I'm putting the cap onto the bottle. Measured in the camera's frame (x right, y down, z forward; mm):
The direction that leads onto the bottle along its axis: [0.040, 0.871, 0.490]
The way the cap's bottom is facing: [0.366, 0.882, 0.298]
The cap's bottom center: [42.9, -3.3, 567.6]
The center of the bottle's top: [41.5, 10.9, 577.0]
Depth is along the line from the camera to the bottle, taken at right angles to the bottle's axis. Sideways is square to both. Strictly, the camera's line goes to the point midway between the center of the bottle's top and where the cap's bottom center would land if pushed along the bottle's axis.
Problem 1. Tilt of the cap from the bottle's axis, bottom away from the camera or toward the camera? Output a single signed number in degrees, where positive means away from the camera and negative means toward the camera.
-9
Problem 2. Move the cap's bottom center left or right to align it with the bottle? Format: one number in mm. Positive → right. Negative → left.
-2.2
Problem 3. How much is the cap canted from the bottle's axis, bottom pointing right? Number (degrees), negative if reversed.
20
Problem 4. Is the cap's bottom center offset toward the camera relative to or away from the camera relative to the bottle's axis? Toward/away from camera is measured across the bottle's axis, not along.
Toward
